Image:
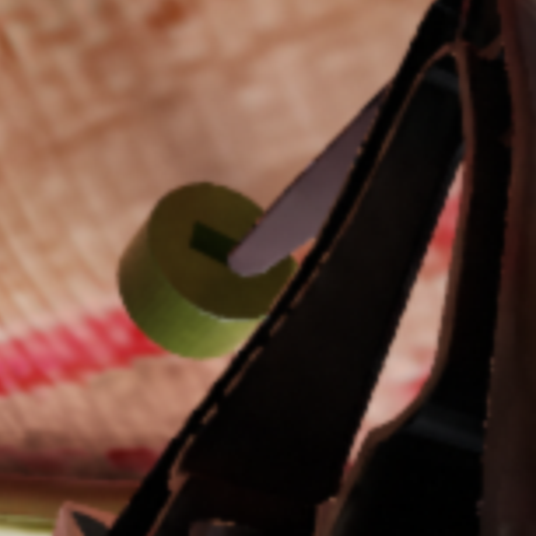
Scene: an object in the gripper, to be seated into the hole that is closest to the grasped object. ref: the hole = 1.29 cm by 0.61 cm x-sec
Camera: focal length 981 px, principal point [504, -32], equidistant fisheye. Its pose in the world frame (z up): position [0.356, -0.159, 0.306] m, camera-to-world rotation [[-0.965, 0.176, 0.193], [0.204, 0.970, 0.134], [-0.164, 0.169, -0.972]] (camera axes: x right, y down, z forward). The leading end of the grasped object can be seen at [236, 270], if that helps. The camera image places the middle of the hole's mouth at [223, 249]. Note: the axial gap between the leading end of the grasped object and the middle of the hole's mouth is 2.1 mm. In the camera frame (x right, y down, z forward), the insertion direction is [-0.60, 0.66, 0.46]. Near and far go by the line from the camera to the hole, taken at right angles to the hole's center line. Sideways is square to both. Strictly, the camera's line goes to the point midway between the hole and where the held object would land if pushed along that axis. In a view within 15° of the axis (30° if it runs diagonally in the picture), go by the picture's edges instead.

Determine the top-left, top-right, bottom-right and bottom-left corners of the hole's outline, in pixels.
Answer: [195, 220], [258, 252], [251, 278], [187, 246]

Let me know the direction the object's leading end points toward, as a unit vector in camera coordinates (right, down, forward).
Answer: [-0.64, 0.57, 0.52]

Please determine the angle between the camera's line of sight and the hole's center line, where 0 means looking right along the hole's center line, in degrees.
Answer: 39.5 degrees

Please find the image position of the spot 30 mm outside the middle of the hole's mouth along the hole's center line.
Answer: [302, 159]

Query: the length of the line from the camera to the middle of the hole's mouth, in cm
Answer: 17.8 cm

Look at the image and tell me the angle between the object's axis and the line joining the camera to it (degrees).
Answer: 35.3 degrees

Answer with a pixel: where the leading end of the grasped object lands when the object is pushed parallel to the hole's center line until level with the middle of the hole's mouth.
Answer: [231, 276]

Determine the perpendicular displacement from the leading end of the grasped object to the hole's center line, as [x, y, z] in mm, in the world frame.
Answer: [1.8, -3.8, -3.2]

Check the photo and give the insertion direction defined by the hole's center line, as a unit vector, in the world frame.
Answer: [0.78, 0.58, -0.24]

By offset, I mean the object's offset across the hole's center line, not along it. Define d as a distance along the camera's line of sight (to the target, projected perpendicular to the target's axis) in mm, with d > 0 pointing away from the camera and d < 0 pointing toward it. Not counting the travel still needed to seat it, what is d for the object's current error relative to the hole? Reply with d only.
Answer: -3

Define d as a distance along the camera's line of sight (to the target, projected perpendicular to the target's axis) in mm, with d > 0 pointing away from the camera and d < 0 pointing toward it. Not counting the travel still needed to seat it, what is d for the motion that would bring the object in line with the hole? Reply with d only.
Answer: 3

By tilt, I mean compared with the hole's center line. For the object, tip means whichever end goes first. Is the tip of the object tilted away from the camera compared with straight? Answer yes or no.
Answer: yes

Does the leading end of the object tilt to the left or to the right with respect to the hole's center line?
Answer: Left

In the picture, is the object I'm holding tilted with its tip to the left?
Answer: Yes
